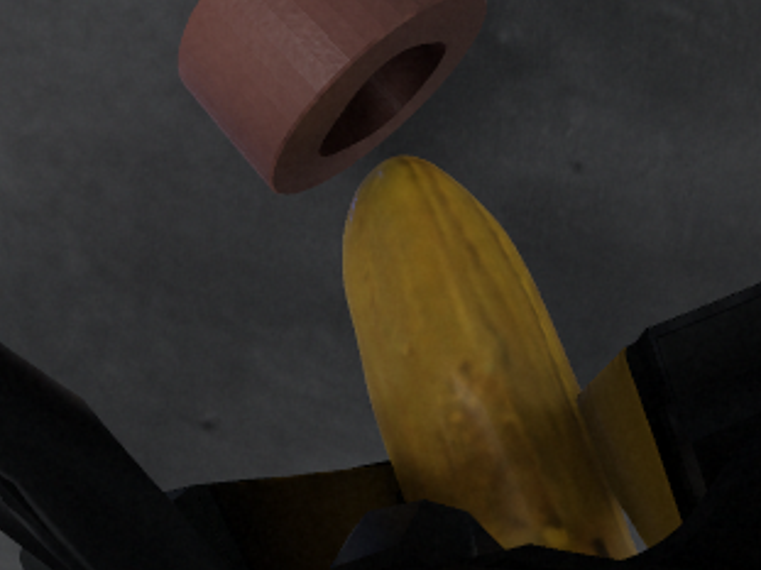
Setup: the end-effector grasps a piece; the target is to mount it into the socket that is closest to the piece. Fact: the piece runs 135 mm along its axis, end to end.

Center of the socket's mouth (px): (383, 98)
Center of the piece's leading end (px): (386, 161)
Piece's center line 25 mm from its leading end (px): (431, 277)
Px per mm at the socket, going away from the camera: 1.3
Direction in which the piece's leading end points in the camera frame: [-0.36, -0.90, 0.25]
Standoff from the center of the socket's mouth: 11.5 mm
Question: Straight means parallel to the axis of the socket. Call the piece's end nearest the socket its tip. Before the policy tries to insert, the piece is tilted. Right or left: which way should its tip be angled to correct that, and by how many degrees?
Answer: Left, 19.9 degrees
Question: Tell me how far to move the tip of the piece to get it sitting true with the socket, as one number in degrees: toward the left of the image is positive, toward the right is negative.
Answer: 19.9°
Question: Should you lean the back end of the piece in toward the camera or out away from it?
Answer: away
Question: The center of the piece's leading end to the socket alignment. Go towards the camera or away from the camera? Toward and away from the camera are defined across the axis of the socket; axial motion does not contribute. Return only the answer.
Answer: Away
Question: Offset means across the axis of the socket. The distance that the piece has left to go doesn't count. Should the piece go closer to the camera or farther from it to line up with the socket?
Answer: Farther
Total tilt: 22.2 deg
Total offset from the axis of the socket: 10.0 mm
